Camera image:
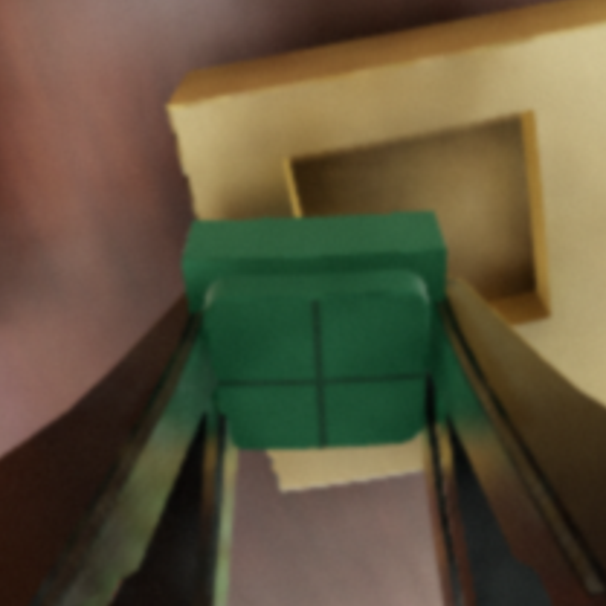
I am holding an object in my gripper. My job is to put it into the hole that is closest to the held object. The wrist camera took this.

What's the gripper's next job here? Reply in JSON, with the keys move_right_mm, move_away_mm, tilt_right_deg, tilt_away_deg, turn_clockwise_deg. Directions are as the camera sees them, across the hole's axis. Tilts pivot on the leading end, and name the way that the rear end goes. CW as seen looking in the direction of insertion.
{"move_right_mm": 17.0, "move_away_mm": -1.5, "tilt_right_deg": 1, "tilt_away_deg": -4, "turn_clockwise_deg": -8}

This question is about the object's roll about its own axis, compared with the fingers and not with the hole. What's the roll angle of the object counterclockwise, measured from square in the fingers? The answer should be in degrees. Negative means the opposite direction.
-1
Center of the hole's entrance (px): (427, 246)
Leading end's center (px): (318, 313)
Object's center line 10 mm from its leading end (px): (319, 360)
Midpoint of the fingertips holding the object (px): (318, 325)
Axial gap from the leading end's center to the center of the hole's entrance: 10.8 mm
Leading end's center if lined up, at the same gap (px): (439, 283)
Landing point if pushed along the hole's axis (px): (317, 274)
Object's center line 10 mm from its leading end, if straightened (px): (319, 356)
